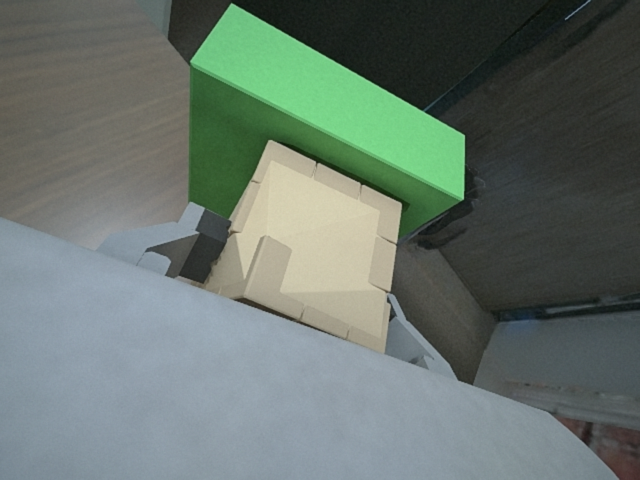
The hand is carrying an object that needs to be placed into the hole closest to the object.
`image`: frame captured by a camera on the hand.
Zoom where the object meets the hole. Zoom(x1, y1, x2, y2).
zoom(160, 100, 470, 410)
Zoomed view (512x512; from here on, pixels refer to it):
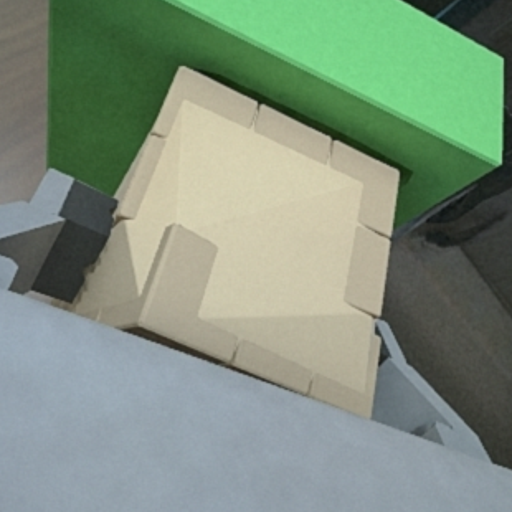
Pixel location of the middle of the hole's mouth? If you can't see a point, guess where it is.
[264, 179]
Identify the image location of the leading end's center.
[251, 174]
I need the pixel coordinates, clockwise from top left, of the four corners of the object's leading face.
[180, 62], [401, 170], [296, 245], [134, 178]
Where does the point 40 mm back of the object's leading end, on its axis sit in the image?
[209, 317]
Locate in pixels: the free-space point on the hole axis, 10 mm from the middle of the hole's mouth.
[255, 209]
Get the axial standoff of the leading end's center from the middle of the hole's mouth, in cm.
0.3 cm
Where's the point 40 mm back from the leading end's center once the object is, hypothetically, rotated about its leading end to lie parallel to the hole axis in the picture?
[210, 317]
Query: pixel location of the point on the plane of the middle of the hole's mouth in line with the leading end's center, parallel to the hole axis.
[254, 166]
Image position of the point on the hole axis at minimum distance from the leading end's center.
[261, 187]
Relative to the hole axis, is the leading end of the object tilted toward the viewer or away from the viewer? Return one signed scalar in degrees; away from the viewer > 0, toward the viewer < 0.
-1
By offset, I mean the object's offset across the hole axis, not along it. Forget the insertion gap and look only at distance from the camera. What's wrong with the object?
Too close to the camera.
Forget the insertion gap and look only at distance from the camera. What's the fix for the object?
Move it away from the camera.
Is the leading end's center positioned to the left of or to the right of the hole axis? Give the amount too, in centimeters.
Left, 0.3 cm
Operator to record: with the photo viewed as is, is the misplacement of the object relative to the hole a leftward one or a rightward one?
Leftward
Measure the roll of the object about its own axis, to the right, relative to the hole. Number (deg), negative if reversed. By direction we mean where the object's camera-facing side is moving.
1
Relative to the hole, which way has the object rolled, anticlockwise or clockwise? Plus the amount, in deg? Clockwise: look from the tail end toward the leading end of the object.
Clockwise, 1°
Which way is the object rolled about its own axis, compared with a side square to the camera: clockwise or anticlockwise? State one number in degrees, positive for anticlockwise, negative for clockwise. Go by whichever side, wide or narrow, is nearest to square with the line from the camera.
-13
